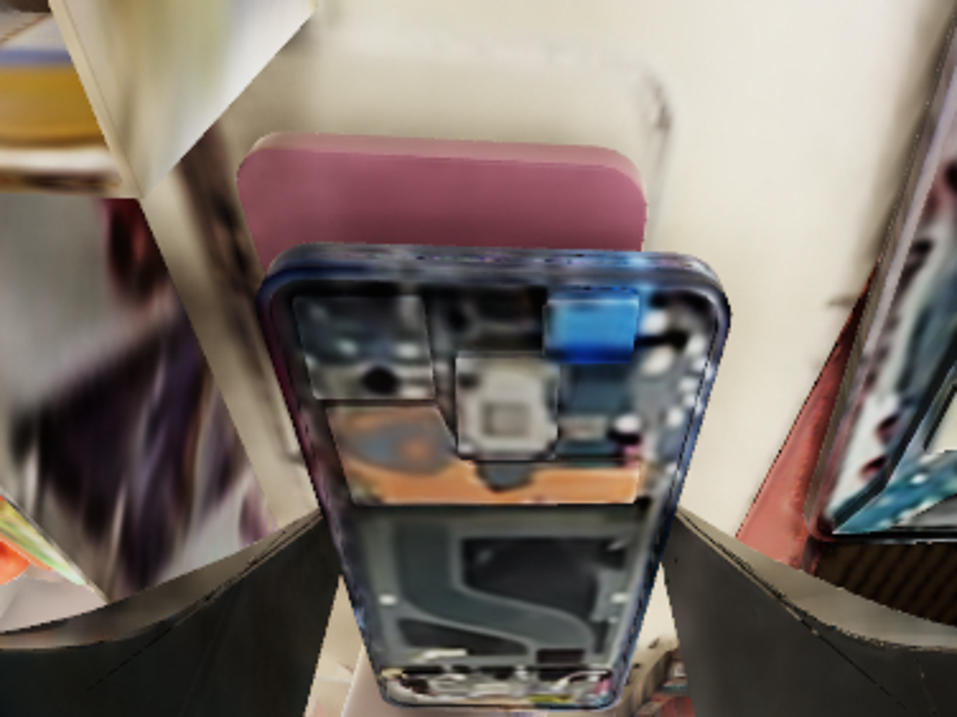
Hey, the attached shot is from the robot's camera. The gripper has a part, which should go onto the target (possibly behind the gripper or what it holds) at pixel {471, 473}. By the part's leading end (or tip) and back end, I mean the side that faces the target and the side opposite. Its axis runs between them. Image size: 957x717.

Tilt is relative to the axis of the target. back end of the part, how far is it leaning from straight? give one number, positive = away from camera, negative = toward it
-3.0°
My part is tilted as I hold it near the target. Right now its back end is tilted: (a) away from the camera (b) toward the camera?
b
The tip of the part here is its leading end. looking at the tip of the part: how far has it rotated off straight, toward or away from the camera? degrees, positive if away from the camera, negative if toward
+3.0°
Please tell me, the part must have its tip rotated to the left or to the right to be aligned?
To the right.
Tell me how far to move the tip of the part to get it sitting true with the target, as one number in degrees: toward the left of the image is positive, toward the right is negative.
-4.0°
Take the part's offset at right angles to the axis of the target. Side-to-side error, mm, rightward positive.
9.3 mm
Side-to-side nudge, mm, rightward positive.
-9.3 mm
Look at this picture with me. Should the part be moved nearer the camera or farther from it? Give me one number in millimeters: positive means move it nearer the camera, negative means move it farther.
+7.0 mm
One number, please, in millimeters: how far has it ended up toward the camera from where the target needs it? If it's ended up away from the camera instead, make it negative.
-7.0 mm
